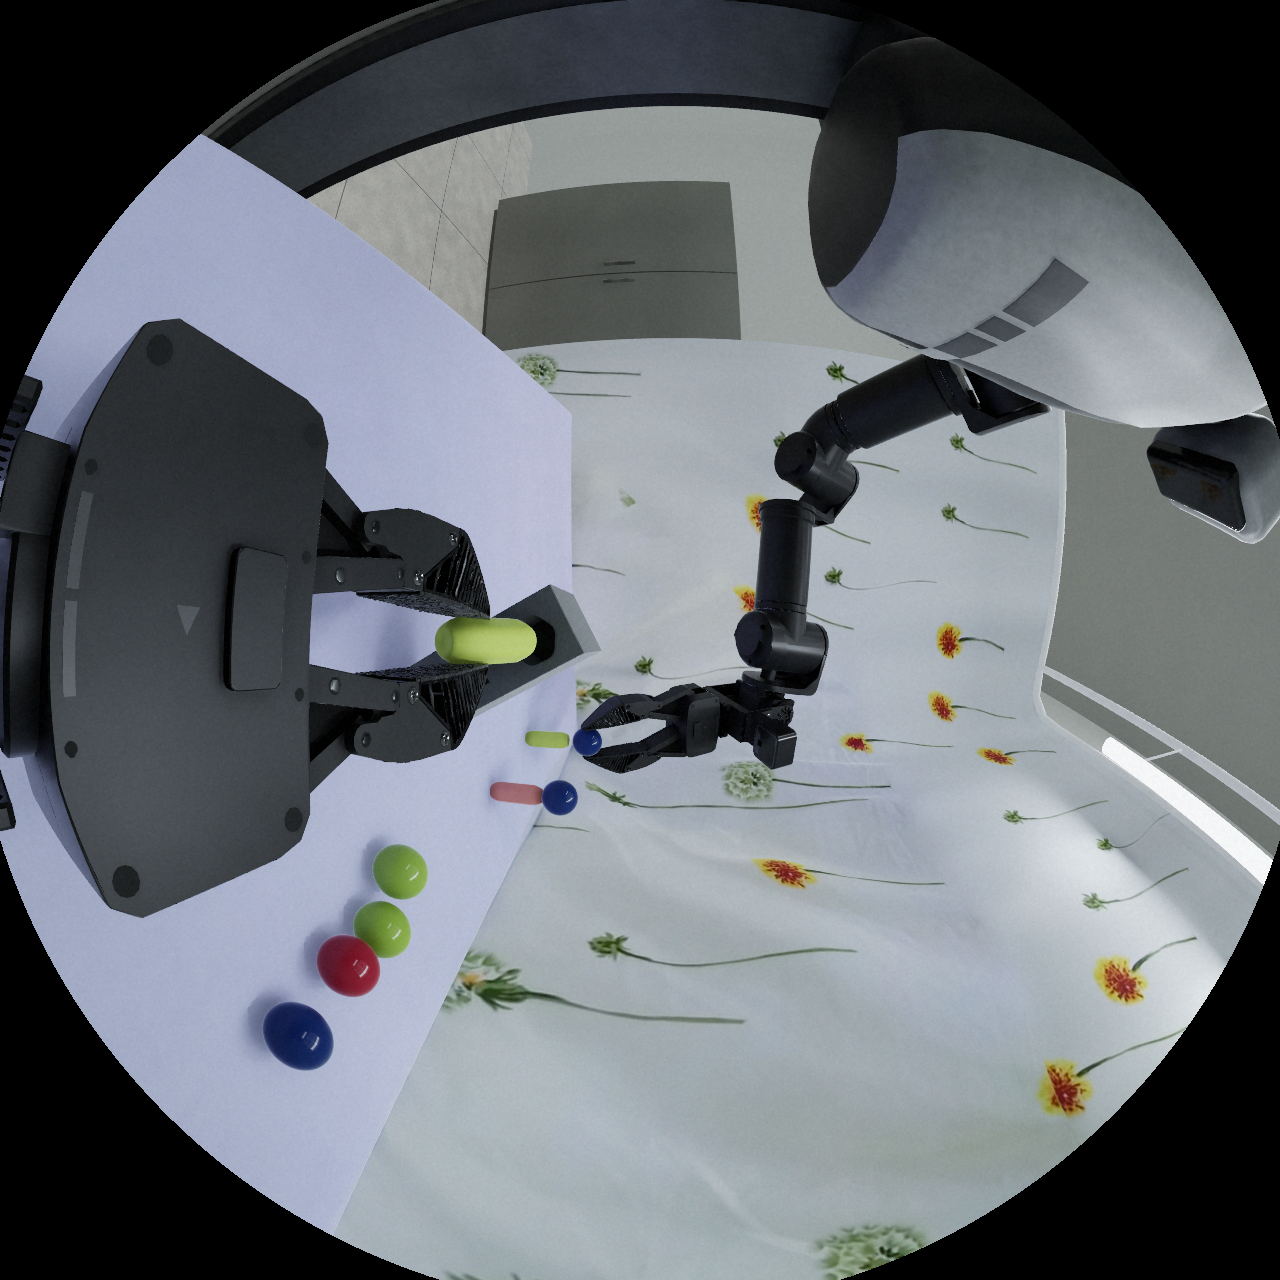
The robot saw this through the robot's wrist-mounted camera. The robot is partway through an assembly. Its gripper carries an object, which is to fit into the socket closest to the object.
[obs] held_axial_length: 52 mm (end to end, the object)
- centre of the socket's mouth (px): (532, 640)
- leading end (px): (526, 640)
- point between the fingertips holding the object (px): (479, 641)
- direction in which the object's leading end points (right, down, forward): [0.46, 0.00, 0.89]
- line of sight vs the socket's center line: 17.7°
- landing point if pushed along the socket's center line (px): (532, 640)
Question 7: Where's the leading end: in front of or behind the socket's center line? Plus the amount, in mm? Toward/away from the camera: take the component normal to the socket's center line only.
0.1 mm behind
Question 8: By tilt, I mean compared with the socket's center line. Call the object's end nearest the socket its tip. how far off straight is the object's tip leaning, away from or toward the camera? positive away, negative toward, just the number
-23.3°
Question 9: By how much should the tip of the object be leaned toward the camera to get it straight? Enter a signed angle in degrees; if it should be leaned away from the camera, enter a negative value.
-23.3°
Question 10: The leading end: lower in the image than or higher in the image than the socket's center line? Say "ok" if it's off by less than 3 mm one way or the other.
ok
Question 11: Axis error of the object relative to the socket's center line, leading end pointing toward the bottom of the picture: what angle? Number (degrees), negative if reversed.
-0.4
